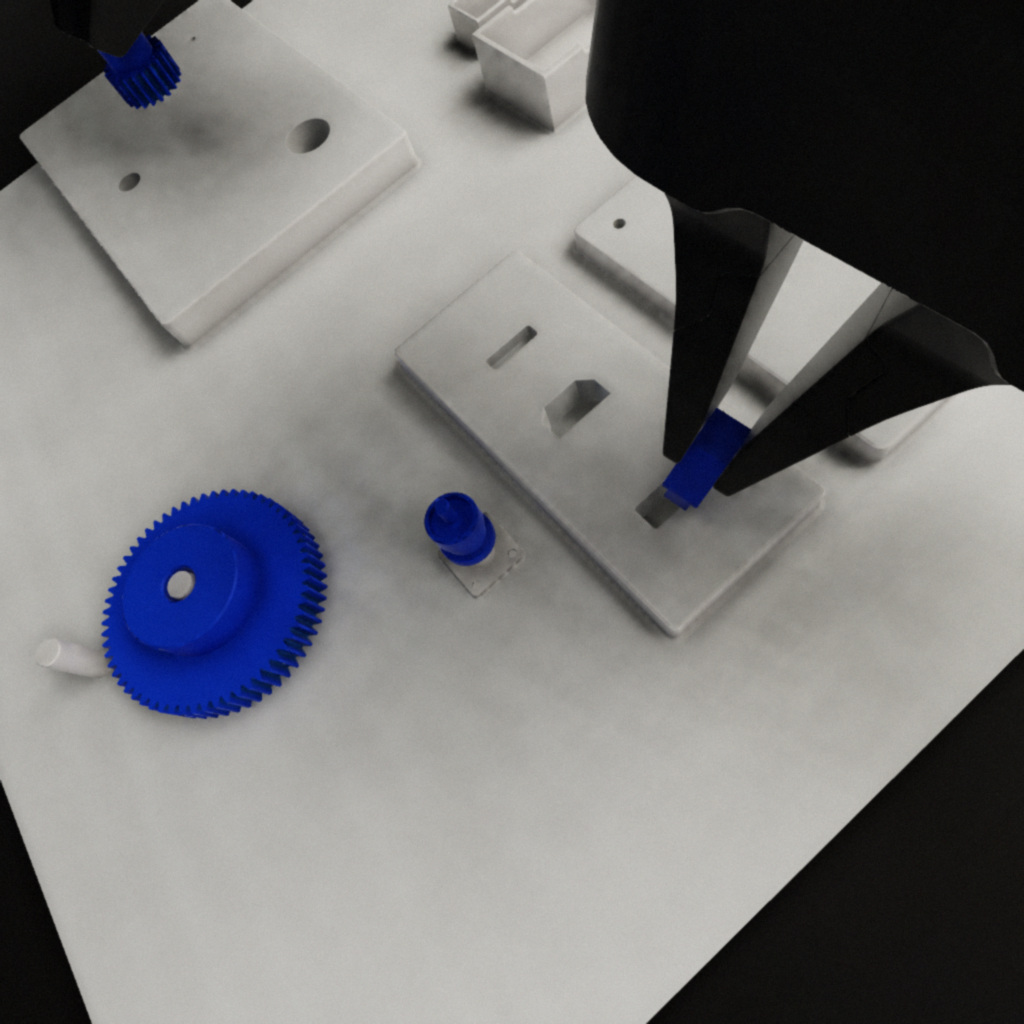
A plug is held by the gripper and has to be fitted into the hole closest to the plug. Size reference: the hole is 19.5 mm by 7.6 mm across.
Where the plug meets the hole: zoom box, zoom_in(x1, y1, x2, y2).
zoom_in(590, 350, 800, 560)
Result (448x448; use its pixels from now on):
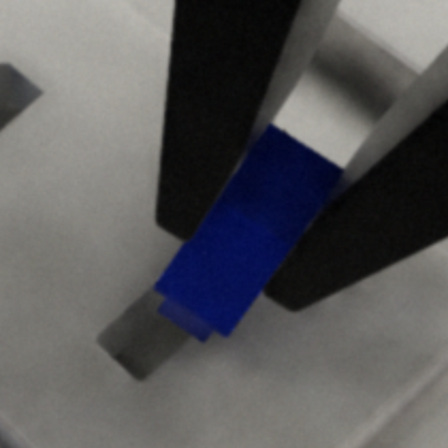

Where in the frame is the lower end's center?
[224, 265]

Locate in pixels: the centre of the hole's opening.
[177, 304]

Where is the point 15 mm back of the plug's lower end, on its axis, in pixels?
[255, 221]

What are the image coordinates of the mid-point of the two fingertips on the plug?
[249, 246]

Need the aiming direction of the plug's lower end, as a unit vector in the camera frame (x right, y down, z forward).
[0.05, 0.25, 0.97]

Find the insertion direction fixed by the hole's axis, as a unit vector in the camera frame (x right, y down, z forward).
[0.22, 0.38, 0.90]

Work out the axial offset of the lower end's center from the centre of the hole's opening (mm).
1.6 mm

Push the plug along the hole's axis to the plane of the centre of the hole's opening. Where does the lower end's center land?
[224, 271]

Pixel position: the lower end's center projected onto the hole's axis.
[177, 299]

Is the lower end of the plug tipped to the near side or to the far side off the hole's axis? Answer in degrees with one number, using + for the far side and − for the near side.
7

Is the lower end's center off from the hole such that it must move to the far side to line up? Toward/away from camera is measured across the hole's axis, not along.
no

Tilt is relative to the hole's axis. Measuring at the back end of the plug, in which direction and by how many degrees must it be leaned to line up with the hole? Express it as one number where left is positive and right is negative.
+11°

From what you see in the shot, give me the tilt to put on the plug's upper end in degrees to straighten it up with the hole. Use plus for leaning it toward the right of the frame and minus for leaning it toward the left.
-11°

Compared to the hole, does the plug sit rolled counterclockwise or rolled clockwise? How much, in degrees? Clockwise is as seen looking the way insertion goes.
counterclockwise, 12°

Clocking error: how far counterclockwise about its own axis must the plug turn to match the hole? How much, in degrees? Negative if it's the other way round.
-12
